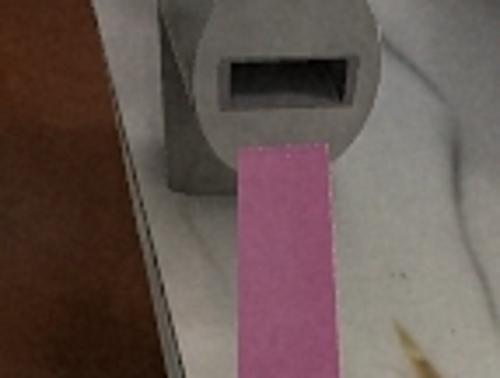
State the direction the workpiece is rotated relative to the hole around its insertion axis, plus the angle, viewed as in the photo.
counterclockwise, 8.3°
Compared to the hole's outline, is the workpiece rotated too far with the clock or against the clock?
against
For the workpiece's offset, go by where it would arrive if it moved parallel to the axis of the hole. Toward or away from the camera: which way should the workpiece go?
Toward the camera
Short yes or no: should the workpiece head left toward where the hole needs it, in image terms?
No
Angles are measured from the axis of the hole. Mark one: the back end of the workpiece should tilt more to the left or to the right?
right
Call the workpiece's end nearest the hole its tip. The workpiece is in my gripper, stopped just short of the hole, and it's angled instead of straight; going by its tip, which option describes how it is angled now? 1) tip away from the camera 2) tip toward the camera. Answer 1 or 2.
1
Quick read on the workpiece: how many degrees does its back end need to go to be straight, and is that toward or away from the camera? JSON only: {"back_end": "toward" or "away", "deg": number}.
{"back_end": "away", "deg": 5.5}
